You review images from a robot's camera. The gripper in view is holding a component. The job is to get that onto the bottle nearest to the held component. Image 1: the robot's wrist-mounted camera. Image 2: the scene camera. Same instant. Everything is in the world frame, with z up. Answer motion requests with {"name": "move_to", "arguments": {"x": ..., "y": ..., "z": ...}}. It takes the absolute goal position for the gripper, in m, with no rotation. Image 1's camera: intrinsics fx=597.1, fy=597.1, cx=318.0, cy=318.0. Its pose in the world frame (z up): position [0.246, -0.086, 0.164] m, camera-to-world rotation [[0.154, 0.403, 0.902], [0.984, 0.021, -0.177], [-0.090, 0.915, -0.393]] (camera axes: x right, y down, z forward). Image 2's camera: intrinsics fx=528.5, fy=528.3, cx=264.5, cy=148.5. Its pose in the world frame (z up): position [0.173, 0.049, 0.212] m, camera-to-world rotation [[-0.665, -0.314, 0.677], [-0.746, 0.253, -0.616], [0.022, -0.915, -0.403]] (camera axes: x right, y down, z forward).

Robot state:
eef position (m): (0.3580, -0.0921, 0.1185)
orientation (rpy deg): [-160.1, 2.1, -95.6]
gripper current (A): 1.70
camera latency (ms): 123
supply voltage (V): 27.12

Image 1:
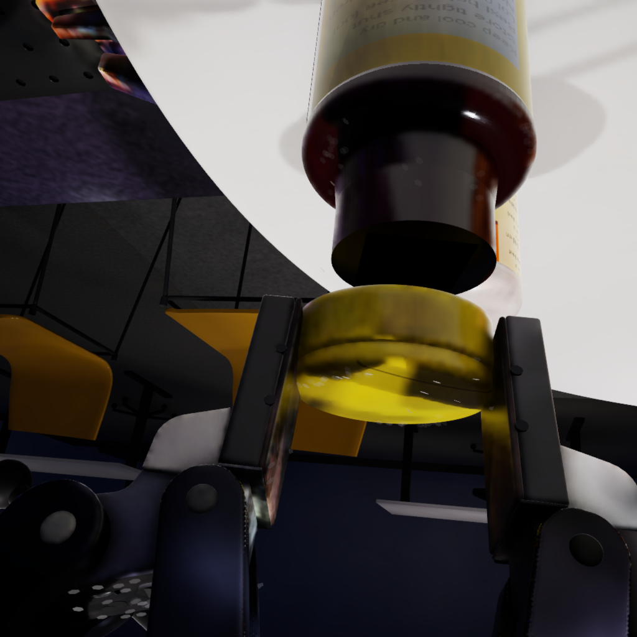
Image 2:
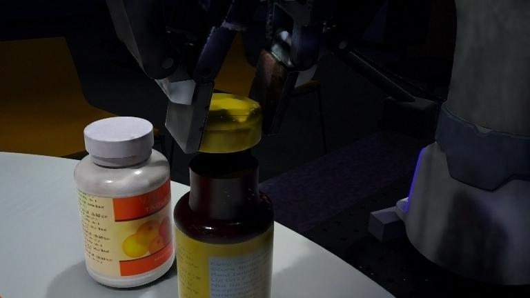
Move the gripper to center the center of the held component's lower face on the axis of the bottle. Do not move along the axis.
{"name": "move_to", "arguments": {"x": 0.3499, "y": -0.0884, "z": 0.1185}}
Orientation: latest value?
[-160.1, 2.1, -95.6]
